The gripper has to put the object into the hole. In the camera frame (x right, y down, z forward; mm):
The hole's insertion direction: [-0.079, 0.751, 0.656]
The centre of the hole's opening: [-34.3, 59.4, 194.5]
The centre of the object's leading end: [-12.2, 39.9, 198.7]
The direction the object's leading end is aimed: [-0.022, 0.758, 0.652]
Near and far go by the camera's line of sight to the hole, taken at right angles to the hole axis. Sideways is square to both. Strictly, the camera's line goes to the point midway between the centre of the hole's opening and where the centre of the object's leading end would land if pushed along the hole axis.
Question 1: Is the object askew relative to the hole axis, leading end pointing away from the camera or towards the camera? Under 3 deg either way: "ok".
ok
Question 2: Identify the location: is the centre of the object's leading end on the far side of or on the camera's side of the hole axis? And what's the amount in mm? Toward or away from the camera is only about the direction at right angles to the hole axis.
Far side, 14.1 mm
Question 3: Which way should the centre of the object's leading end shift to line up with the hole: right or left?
Left
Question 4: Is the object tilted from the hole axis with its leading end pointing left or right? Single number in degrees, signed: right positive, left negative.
3.2
